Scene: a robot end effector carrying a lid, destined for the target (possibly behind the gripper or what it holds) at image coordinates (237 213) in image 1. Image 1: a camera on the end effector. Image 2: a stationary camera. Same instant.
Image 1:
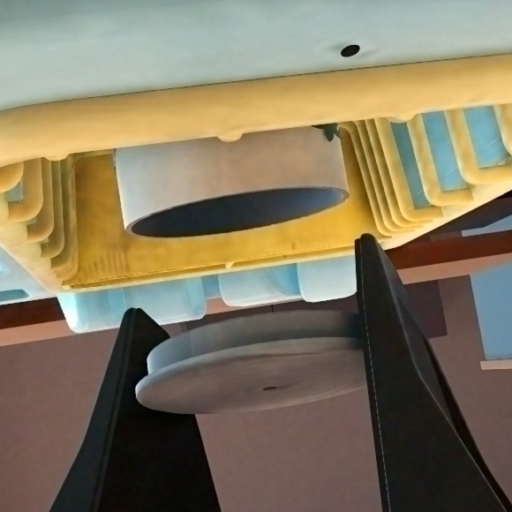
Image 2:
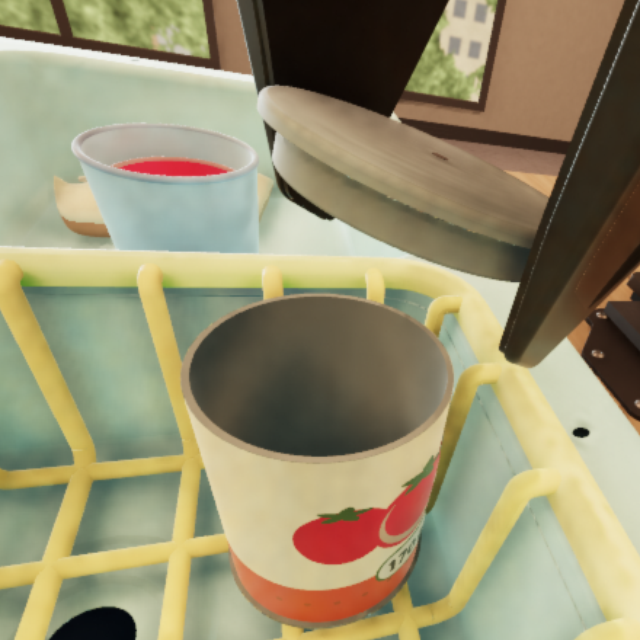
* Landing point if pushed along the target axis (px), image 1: (239,199)

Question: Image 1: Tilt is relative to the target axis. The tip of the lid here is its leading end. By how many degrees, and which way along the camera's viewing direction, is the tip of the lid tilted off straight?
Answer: 13° away from the camera

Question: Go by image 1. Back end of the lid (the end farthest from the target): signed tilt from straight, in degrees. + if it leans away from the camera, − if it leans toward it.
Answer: -13°
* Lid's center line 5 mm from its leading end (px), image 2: (435,175)

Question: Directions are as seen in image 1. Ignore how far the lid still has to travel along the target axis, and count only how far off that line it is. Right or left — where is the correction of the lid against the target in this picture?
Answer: Left

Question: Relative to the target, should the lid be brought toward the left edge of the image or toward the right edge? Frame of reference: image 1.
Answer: It should be brought toward the left edge.

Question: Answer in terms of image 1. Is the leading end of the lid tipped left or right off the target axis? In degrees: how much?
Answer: Right, 1 degree
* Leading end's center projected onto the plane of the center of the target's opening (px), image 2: (402,355)
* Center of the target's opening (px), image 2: (327,363)
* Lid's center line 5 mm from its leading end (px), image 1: (267,373)
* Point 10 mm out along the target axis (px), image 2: (327,313)
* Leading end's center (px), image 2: (422,210)

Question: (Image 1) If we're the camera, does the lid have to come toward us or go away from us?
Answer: away from us

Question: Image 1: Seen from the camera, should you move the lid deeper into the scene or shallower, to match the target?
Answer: Deeper
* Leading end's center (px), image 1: (263,346)
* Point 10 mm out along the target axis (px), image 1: (245,263)

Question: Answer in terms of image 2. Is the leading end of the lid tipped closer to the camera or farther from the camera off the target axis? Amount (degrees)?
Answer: Closer, 6 degrees

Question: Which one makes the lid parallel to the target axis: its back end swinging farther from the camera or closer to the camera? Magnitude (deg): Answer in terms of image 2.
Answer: Closer, 6 degrees
